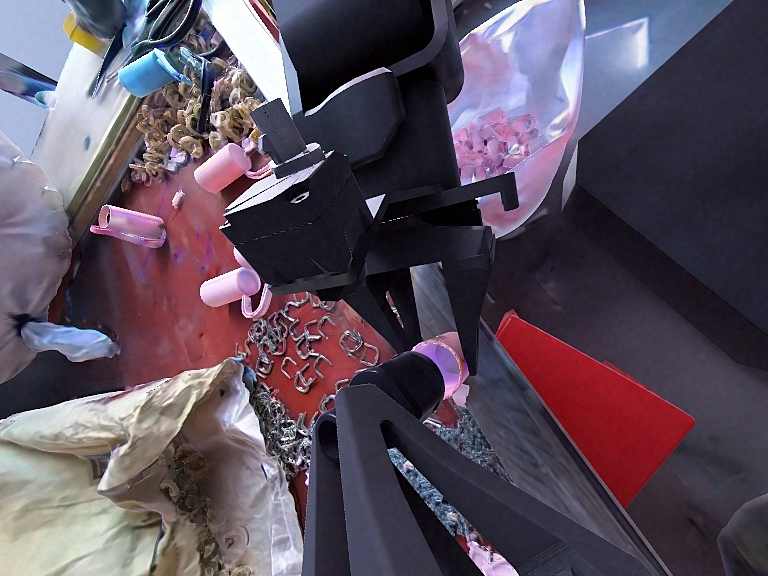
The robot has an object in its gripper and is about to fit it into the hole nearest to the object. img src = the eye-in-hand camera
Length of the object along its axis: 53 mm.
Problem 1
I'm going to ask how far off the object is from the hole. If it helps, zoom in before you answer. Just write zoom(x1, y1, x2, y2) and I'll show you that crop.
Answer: zoom(270, 270, 470, 470)
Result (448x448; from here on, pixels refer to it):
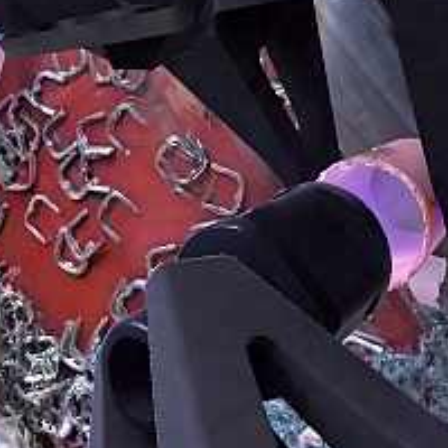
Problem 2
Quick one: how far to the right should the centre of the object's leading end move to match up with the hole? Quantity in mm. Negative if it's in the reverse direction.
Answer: -0.4
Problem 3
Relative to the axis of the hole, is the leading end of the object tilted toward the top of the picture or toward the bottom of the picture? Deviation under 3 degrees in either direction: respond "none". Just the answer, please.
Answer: up
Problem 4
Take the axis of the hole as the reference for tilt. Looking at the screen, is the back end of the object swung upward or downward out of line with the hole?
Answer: downward
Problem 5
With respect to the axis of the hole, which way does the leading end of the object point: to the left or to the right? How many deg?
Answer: right, 8 degrees
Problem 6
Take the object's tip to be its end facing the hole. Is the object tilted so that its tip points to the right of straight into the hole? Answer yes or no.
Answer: yes
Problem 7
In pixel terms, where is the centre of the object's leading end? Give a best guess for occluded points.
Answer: [327, 250]
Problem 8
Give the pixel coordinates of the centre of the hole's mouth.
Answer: [364, 224]
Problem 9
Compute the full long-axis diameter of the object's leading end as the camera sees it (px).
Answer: 148 px
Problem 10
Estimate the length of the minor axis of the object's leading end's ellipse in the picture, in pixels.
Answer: 118 px
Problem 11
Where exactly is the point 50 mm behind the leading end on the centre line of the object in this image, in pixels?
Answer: [152, 368]
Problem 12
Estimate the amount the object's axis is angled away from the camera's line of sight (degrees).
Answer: 33 degrees
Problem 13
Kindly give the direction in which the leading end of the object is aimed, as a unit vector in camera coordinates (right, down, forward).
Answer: [0.55, -0.03, 0.84]
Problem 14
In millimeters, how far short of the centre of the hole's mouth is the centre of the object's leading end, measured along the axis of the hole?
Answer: 28.8 mm
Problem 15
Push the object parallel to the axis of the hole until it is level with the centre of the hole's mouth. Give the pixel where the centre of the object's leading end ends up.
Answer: [366, 221]
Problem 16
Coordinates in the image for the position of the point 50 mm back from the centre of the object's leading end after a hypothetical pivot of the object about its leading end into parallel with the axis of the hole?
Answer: [198, 345]
